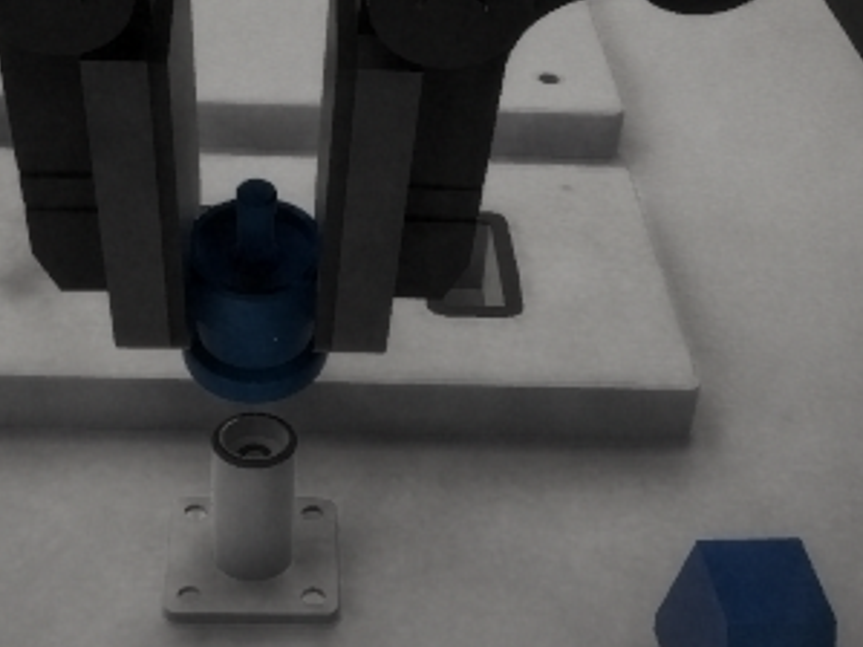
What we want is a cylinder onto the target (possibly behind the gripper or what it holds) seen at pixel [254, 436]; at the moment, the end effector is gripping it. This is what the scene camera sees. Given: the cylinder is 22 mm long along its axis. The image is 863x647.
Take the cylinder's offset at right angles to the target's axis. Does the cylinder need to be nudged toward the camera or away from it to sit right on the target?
Toward it
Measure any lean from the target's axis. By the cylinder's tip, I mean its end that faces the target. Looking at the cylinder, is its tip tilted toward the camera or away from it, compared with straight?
away
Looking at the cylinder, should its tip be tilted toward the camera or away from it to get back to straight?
toward
